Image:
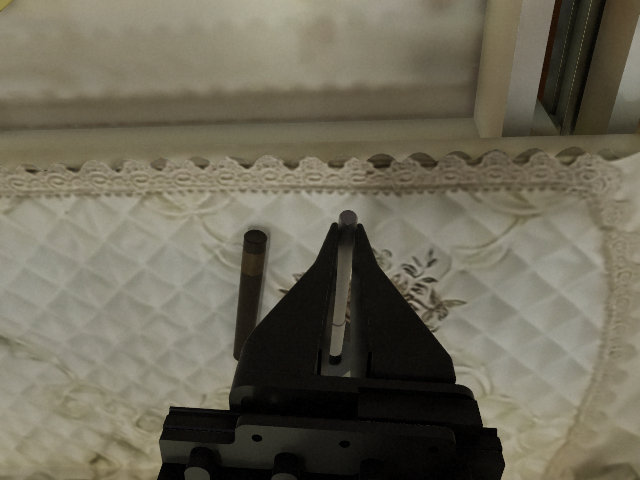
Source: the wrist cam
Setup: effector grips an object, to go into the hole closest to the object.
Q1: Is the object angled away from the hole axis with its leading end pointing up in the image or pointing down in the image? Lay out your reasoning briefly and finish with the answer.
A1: Leading end at (334, 349)
50 mm back along its center line: (337, 318)
If it were straight, that would be at (336, 328)
The difference has a component of 10.3 px up in the image
At about 1.93 px/mm, that's 10.3 / 1.93 = 5.3 mm
Its rear end leans asin(5.3 / 50) = 6° that way, so its leading end points down in the image
Answer: Down
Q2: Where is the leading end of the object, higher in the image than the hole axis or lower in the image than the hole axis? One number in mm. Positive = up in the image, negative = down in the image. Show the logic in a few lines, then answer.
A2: Leading end at (334, 349), hole at (334, 357)
Gap along the axis ≈ 21.5 mm
Pushed straight in, it lands at (334, 356)
Its miss has a component of 0.6 px up in the image
Scale that way ≈ 1.6 px/mm
Offset = 0.6 / 1.6 = 0.4 mm
Answer: 0.4
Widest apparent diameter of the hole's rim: 16 px
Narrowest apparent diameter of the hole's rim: 16 px
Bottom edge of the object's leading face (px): (334, 356)
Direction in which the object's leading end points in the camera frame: [-0.01, 0.49, 0.87]
